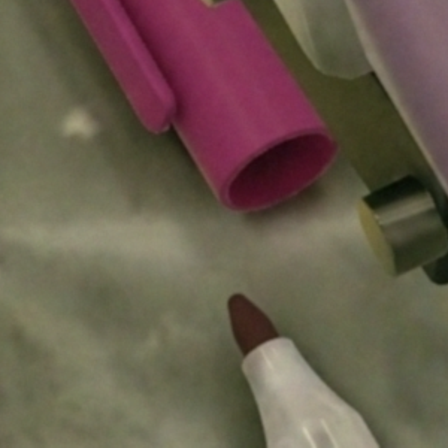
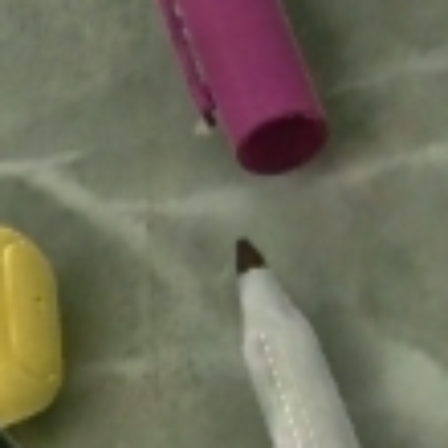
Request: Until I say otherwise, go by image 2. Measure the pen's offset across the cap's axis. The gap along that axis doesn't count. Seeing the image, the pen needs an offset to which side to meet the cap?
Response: The right
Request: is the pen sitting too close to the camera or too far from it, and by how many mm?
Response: too far from the camera, 2.7 mm
